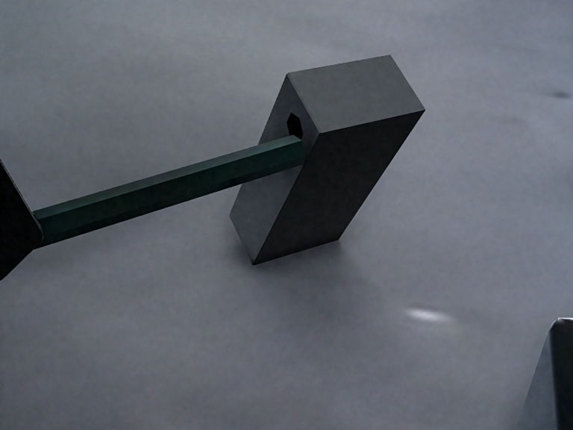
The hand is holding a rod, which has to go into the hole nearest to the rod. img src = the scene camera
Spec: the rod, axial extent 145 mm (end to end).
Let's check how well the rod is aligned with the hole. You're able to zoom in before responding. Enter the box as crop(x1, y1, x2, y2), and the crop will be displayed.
crop(160, 50, 370, 260)
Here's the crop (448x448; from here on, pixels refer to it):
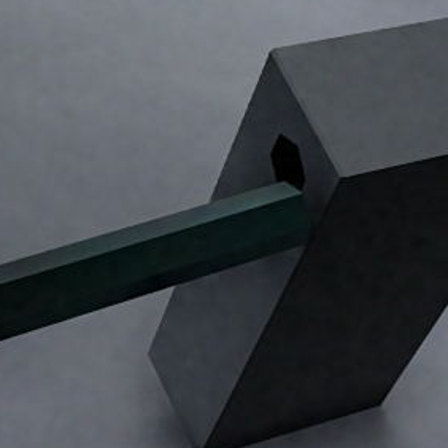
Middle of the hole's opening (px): (287, 167)
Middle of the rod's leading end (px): (293, 212)
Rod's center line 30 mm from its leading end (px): (68, 281)
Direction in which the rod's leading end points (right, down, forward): [0.85, -0.30, 0.44]
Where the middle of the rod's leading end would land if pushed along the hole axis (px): (314, 208)
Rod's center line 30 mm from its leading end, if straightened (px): (64, 266)
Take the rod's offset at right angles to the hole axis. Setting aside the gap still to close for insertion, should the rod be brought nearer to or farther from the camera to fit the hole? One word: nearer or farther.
farther
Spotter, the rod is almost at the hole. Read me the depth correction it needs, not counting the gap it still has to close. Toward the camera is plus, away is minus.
-5 mm
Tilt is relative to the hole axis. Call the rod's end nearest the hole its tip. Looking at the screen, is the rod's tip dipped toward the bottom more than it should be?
No
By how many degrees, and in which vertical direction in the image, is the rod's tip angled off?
3° up
